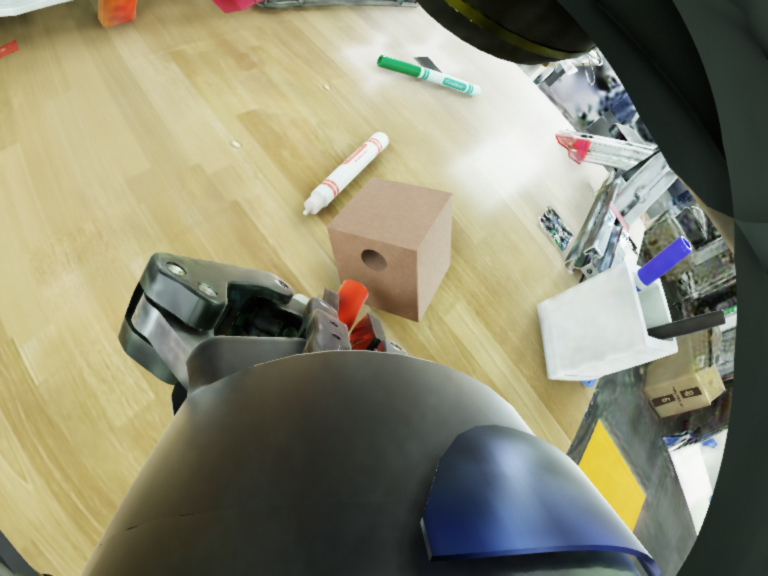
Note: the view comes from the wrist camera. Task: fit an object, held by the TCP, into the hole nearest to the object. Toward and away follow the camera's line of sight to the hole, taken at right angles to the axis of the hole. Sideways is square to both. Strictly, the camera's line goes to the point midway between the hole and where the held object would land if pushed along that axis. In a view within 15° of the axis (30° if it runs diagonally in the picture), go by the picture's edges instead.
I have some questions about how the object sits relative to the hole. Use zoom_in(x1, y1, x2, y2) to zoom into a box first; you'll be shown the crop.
zoom_in(280, 220, 410, 350)
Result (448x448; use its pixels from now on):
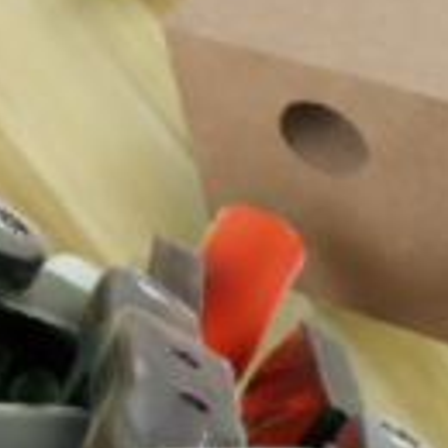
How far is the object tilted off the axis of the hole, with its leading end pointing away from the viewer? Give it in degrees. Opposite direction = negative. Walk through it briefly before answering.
Leading end at [262, 234]
10 mm back along its center line: [232, 288]
If it were straight, that would be at [228, 282]
The difference has a component of 3.4 px away from the viewer
At about 3.4 px/mm, that's 3.4 / 3.4 = 1.0 mm
Its back end leans asin(1.0 / 10) = 6° that way, so its leading end points toward the viewer
Final answer: -6
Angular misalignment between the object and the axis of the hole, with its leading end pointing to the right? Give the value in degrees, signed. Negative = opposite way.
-6
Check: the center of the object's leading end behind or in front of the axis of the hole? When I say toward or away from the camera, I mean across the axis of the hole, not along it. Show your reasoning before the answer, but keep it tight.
Leading end at [262, 234], hole at [323, 140]
Gap along the axis ≈ 14.5 mm
Pushed straight in, it lands at [308, 170]
Its miss has a component of 33.7 px away from the viewer
Scale that way ≈ 3.89 px/mm
Offset = 33.7 / 3.89 = 8.7 mm
Final answer: behind
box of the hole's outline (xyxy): [279, 101, 368, 177]
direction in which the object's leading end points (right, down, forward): [0.40, -0.79, 0.47]
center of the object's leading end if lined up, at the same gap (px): [276, 205]
